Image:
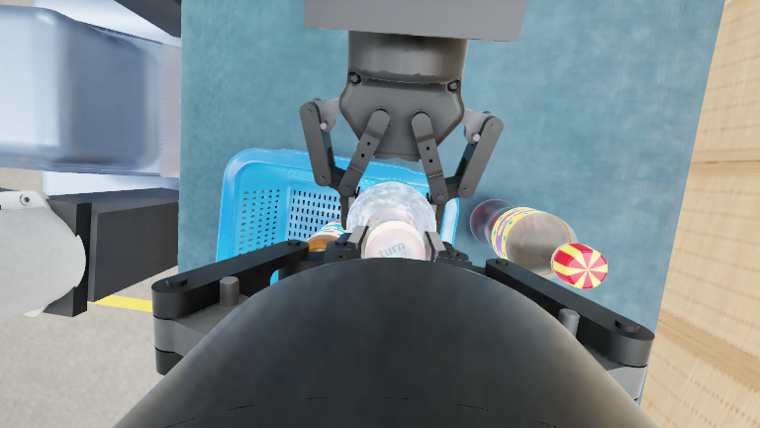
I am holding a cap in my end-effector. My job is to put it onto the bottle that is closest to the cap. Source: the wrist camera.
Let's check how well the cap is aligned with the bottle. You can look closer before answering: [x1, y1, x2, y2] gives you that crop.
[330, 180, 450, 300]
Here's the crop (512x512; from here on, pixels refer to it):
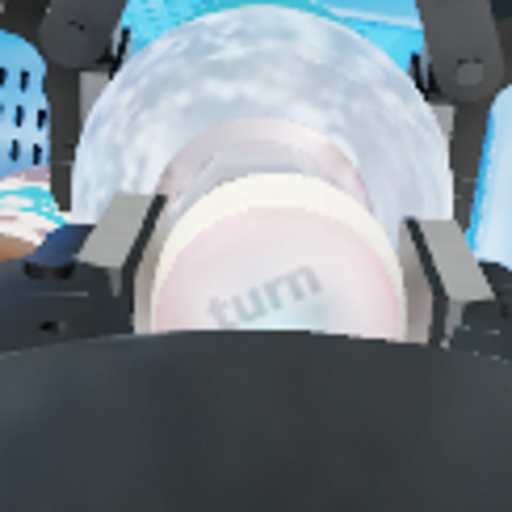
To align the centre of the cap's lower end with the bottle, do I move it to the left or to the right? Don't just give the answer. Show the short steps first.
Leading end at (277, 296), bottle at (259, 256)
Gap along the axis ≈ 5.2 mm
Pushed straight on, it lands at (277, 287)
Its miss has a component of 17.5 px to the right
Scale that way ≈ 7.78 px/mm
Offset = 17.5 / 7.78 = 2.2 mm
So: Left
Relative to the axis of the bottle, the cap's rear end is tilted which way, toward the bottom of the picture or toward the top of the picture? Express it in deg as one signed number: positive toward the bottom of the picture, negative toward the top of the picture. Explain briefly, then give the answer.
Leading end at (277, 296)
10 mm back along its center line: (277, 315)
If it were straight, that would be at (278, 316)
The difference has a component of 1.5 px toward the top of the picture
At about 8.33 px/mm, that's 1.5 / 8.33 = 0.2 mm
Its rear end leans asin(0.2 / 10) = 1° that way, so its leading end points toward the bottom of the picture
So: -1
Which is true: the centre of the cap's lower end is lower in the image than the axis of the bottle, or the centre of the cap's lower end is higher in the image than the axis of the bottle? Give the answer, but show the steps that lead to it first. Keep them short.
Leading end at (277, 296), bottle at (259, 256)
Gap along the axis ≈ 5.2 mm
Pushed straight on, it lands at (277, 287)
Its miss has a component of 30.4 px toward the bottom of the picture
Scale that way ≈ 7.68 px/mm
Offset = 30.4 / 7.68 = 4.0 mm
So: Lower
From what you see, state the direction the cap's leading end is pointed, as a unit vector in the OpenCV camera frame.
[0.05, -0.11, 0.99]
